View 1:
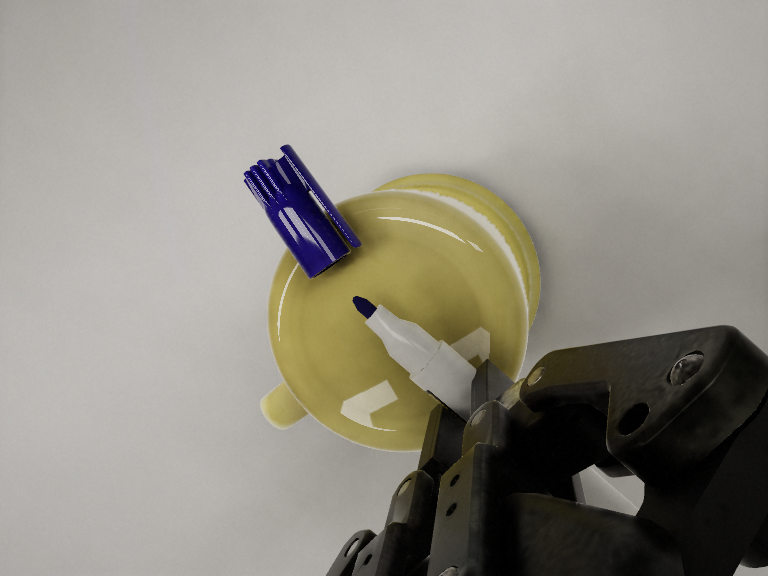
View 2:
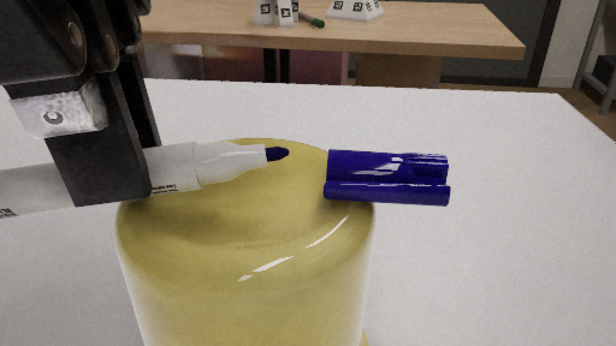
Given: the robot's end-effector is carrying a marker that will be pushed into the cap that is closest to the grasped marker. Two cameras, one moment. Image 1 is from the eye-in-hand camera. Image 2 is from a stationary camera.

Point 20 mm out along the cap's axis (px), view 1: x=367, y=318
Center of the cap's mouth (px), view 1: x=330, y=265

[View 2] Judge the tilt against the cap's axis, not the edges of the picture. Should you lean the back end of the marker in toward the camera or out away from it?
away

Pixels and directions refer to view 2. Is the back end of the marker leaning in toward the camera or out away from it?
toward
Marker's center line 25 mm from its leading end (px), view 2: x=210, y=163
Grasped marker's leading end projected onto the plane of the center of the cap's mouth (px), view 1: x=330, y=264
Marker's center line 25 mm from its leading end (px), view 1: x=417, y=351
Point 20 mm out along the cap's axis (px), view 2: x=267, y=169
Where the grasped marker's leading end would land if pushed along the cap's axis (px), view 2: x=327, y=153
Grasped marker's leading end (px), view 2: x=289, y=151
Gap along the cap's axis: 11.8 mm
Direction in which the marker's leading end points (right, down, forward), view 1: [-0.76, -0.65, -0.06]

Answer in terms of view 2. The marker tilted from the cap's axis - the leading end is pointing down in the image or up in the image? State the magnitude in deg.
12° up

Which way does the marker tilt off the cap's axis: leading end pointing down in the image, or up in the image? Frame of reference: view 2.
Up

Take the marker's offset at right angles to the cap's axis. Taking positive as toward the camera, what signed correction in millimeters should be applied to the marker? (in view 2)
-7.3 mm

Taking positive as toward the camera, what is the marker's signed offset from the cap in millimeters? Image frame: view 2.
+7.3 mm
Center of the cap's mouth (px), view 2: x=327, y=172
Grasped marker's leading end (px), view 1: x=353, y=297
